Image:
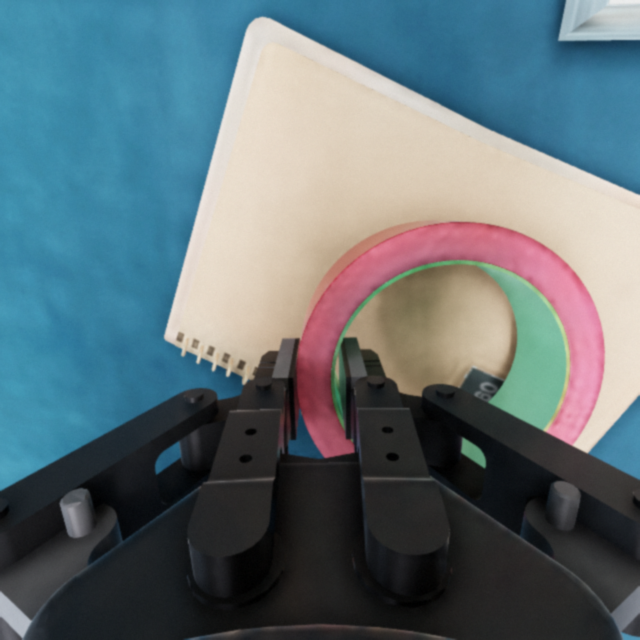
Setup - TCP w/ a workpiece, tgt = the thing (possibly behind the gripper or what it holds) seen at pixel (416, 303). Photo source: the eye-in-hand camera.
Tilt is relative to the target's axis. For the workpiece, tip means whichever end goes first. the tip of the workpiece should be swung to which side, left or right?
right
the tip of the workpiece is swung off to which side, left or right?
left
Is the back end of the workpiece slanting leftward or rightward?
It slants rightward.
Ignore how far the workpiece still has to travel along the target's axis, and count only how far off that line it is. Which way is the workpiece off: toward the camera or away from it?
Away from the camera, 14.5 mm.
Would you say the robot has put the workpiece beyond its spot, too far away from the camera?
Yes
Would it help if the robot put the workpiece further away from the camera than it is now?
No
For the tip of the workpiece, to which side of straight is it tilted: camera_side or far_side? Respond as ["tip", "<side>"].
["tip", "far_side"]
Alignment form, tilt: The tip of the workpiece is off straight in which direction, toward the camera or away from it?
The tip is off straight by 5° away from the camera.
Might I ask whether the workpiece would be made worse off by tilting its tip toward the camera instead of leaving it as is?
No
